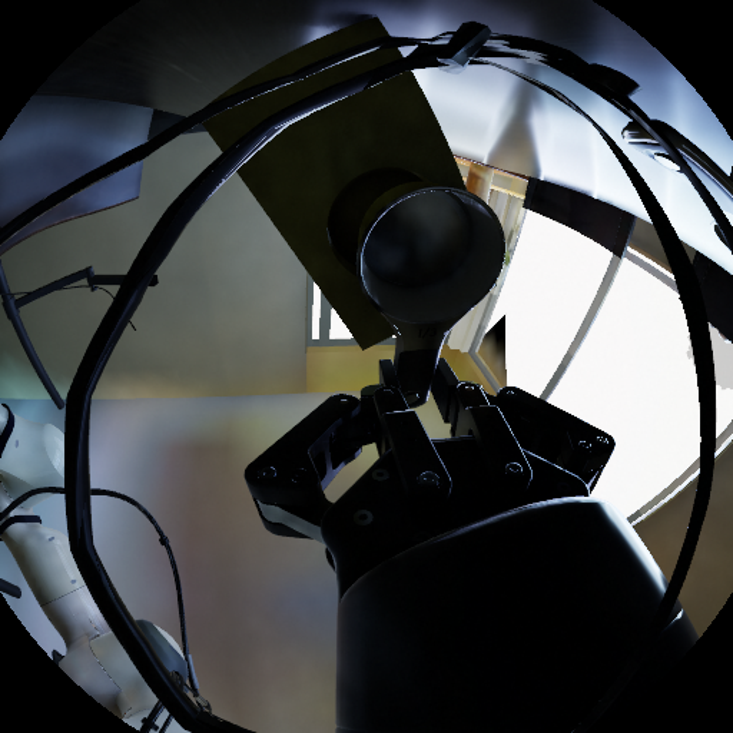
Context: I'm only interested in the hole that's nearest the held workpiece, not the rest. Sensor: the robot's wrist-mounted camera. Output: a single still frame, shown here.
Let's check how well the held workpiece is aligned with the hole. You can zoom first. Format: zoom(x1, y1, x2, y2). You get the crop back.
zoom(280, 120, 530, 370)
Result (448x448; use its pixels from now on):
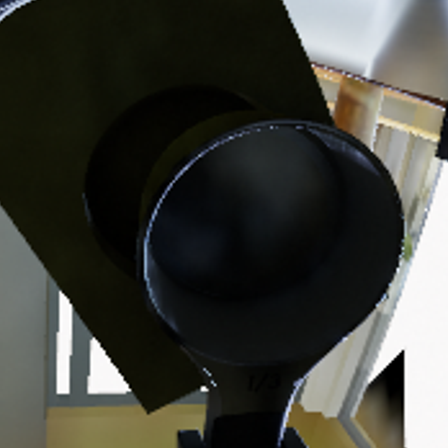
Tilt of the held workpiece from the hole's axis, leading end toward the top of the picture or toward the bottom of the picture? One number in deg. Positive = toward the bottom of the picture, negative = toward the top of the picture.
-5
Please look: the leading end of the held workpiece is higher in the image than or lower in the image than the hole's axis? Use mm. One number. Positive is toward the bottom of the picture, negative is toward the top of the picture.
1.8
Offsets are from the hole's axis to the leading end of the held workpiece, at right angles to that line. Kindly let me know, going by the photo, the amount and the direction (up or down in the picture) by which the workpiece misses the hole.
Down, 1.8 mm
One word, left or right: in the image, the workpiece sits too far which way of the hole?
right
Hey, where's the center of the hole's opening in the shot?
(198, 194)
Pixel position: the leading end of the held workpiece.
(246, 212)
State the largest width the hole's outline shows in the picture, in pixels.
221
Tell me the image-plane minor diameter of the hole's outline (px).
207
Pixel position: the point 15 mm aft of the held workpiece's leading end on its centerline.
(263, 234)
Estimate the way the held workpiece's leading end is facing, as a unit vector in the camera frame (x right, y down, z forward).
[-0.13, -0.72, 0.69]
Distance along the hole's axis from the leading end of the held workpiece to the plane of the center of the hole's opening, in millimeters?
11.8 mm
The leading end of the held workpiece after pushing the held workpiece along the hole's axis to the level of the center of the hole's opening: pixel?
(235, 200)
